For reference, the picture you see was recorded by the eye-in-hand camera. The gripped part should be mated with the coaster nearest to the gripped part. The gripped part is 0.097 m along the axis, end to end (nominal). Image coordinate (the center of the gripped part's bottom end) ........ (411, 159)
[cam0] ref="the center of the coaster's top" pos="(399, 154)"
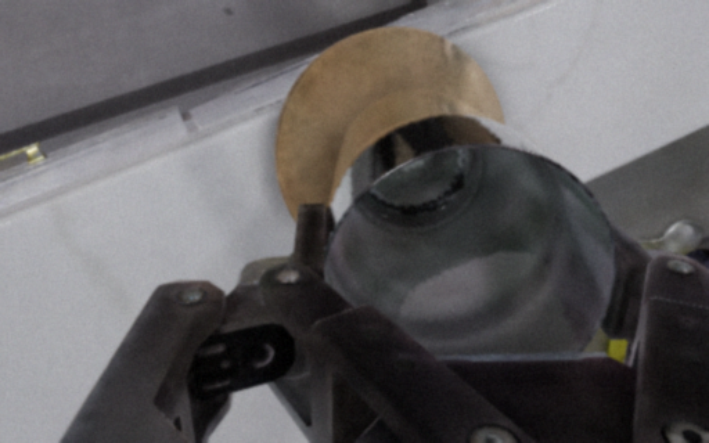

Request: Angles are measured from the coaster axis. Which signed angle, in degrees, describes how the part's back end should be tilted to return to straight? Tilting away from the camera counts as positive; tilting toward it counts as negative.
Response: +11°
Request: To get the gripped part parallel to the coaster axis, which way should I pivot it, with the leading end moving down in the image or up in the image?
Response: down
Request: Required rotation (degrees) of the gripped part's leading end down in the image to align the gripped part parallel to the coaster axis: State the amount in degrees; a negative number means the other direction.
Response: 13
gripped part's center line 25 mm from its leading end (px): (421, 180)
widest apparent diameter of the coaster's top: 248 px
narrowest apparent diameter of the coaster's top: 227 px
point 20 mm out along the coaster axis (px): (418, 160)
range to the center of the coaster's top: 23.6 cm
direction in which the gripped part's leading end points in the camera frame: [-0.04, -0.38, 0.93]
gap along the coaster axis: 11.4 mm
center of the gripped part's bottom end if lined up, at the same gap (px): (409, 158)
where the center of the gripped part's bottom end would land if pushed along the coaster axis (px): (400, 156)
